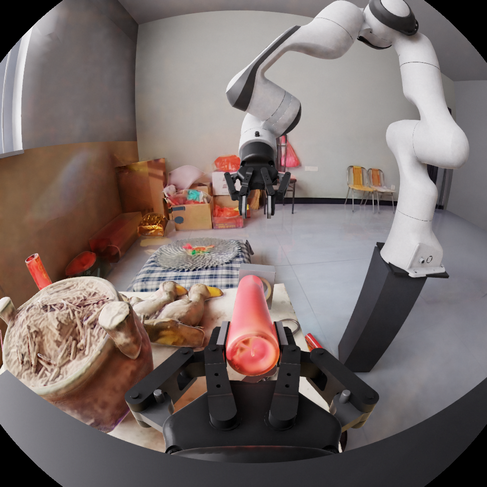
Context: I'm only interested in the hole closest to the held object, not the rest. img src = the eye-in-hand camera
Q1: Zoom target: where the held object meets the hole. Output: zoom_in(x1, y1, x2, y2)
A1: zoom_in(190, 240, 300, 350)
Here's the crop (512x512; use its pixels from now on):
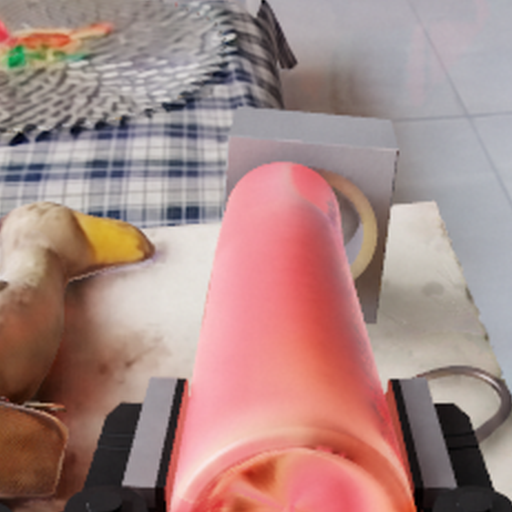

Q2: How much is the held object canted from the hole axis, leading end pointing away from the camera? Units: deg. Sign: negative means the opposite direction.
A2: 6

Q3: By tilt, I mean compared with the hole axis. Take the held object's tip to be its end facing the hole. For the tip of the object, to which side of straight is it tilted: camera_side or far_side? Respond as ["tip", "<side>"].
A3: ["tip", "far_side"]

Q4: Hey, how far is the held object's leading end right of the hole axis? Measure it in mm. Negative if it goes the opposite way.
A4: -7.7

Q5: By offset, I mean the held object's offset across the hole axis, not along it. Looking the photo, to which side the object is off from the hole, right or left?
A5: Left

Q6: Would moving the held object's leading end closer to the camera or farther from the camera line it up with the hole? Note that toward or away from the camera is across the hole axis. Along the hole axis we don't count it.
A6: Farther

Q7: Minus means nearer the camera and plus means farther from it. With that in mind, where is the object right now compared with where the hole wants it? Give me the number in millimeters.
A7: -7.5 mm

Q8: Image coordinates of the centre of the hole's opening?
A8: (304, 233)

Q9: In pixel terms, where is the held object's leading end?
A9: (282, 215)

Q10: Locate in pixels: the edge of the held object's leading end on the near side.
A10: (287, 160)

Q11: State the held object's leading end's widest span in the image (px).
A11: 113

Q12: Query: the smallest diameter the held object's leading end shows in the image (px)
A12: 106

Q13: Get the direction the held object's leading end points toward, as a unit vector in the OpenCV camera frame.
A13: [0.02, -0.05, 1.00]

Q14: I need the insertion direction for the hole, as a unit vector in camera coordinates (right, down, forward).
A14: [0.07, -0.15, 0.99]

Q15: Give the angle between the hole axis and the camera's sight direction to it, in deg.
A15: 22

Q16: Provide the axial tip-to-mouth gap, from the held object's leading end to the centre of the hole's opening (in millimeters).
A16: 4.4

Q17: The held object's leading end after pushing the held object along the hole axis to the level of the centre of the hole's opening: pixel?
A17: (283, 210)

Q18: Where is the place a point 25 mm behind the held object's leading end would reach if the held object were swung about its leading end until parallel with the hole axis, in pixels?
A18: (279, 244)
